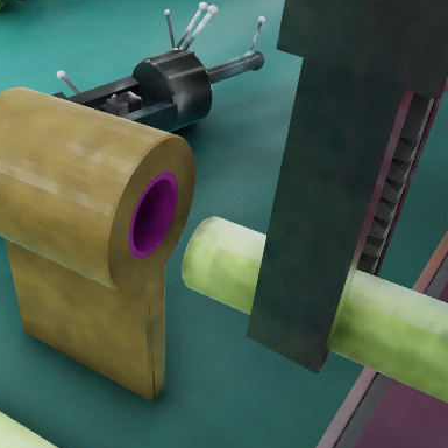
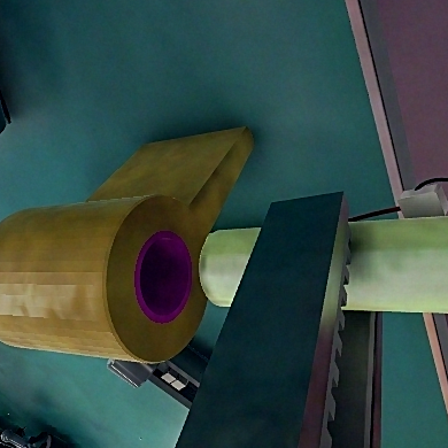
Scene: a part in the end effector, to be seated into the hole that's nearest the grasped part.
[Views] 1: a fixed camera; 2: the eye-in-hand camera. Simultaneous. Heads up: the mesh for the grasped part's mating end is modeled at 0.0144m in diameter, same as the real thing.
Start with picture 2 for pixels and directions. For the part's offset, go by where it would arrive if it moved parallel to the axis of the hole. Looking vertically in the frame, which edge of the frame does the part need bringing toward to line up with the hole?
The bottom edge
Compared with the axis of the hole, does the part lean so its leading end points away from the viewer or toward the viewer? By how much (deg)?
0 degrees
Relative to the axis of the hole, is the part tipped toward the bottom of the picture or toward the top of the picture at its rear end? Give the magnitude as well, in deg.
1 degree up
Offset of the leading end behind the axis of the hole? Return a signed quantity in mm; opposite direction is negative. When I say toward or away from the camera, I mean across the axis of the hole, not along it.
+3
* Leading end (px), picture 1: (197, 249)
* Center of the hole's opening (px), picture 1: (154, 215)
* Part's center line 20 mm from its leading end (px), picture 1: (299, 291)
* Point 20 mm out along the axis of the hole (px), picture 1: (249, 252)
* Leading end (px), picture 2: (216, 267)
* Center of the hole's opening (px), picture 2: (165, 275)
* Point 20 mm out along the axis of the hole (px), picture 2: (253, 276)
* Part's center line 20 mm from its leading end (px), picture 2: (312, 265)
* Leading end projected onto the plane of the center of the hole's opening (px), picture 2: (175, 267)
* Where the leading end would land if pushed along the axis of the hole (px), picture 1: (151, 231)
